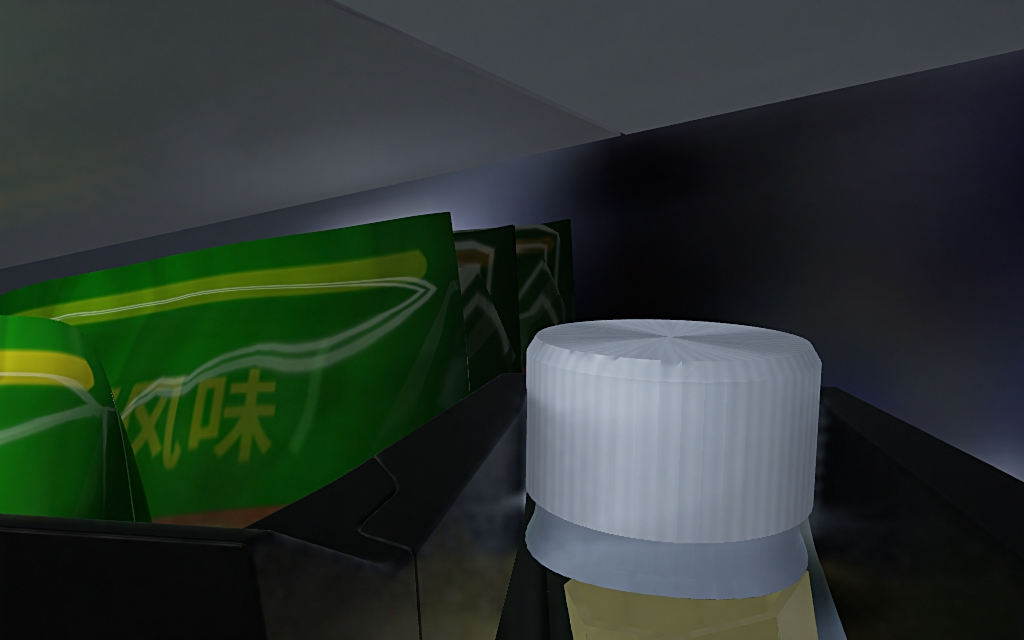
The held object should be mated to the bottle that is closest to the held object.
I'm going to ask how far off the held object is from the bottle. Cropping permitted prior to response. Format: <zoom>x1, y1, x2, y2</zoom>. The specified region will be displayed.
<zoom>470, 170, 940, 640</zoom>
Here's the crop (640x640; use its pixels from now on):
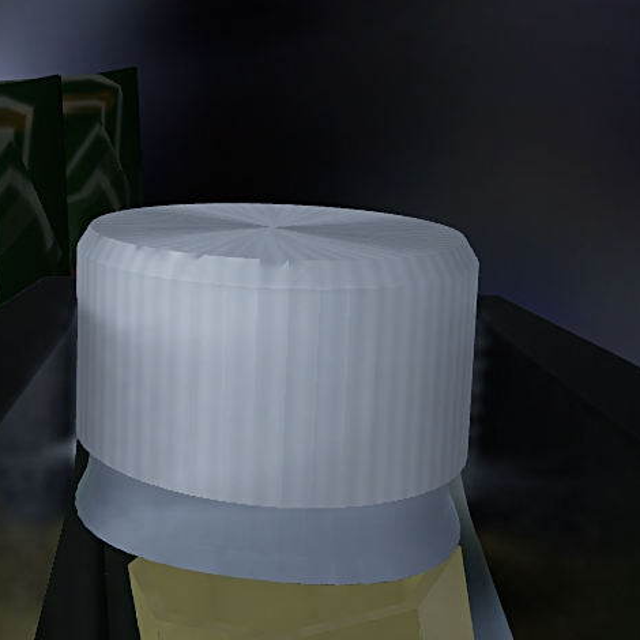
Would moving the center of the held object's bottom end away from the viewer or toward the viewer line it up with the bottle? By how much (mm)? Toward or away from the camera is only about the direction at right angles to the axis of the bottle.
2.5 mm toward
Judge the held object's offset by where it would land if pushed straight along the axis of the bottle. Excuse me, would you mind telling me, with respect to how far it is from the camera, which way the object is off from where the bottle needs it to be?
Too far from the camera
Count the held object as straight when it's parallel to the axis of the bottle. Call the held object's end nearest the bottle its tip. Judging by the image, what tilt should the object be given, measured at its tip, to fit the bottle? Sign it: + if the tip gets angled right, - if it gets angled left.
11°
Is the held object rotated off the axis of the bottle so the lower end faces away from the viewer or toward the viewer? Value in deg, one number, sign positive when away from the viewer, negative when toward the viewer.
1
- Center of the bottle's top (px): [286, 556]
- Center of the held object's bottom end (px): [262, 493]
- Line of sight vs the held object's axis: 68 deg
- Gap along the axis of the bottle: 5.4 mm
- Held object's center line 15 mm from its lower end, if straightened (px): [238, 345]
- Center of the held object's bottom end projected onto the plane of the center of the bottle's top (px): [271, 546]
